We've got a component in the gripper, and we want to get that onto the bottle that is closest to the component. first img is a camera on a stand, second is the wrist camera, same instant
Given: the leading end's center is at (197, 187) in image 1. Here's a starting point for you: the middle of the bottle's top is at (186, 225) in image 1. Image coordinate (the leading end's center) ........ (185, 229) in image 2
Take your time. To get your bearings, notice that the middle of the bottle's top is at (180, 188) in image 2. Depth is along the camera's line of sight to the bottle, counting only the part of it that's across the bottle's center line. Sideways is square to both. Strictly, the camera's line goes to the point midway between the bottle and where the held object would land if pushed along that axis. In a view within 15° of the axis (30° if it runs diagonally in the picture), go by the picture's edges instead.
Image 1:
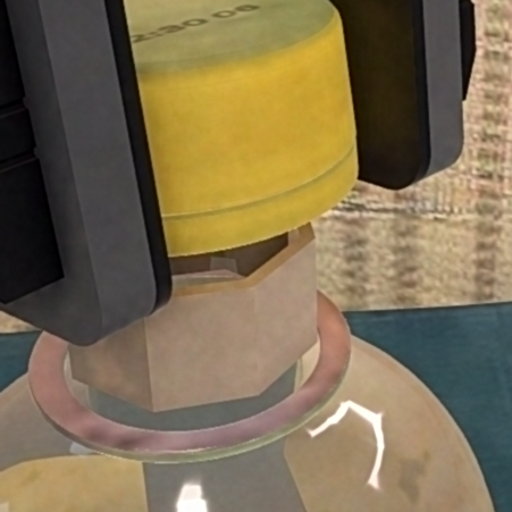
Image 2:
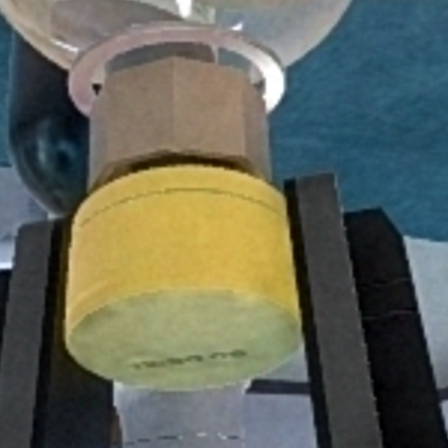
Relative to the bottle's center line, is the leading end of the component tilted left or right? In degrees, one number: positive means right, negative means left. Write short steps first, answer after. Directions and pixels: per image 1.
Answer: Leading end at (197, 187)
10 mm back along its center line: (182, 90)
If it were straight, that would be at (191, 96)
The difference has a component of 8.6 px left
At about 11.55 px/mm, that's 8.6 / 11.55 = 0.7 mm
Its rear end leans asin(0.7 / 10) = 4° that way, so its leading end points right
So: 4

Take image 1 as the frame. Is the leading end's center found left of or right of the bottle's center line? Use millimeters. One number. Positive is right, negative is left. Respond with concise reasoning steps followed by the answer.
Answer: Leading end at (197, 187), bottle at (186, 225)
Gap along the axis ≈ 5.2 mm
Pushed straight on, it lands at (200, 232)
Its miss has a component of 13.9 px right
Scale that way ≈ 10.89 px/mm
Offset = 13.9 / 10.89 = 1.3 mm
So: 1.3

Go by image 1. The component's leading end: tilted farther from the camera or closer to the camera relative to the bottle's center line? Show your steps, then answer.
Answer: If it were straight, the component would be seen about 58° from end-on
It's seen about 67° from end-on
Its rear end leans 67 - 58 = 9° farther from the camera, so its leading end points closer to the camera
So: Closer

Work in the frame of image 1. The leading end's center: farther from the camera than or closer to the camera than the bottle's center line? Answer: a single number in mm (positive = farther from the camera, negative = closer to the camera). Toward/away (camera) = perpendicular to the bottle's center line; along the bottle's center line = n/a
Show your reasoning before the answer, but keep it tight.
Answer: Image 1: leading end at (197, 187), bottle at (186, 225)
Image 2: leading end at (185, 229), bottle at (180, 188)
Let g be the gap along the axis, d the offset away from image 1's camera, and s the offset to the right in image 1
s ≈ 1.3 mm
In image 1 it looks 3.6 mm out along the axis: 0.83 g + 0.56 d = 3.6
In image 2 it looks 5.5 mm out along the axis: 0.91 g - 0.38 d + 0.16 s = 5.5
Solving: g = 5.3 mm, d = -1.4 mm
So: -1.4

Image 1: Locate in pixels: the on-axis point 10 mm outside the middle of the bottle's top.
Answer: (179, 138)

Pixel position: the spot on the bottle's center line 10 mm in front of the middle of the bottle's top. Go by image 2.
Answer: (181, 258)

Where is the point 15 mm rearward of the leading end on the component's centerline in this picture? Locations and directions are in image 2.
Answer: (187, 331)

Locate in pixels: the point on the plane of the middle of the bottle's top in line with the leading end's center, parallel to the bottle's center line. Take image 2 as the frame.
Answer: (184, 194)

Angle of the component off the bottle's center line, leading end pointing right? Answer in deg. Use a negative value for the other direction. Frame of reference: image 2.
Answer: 0

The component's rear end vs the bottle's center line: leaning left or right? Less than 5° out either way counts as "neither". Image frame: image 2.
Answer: neither
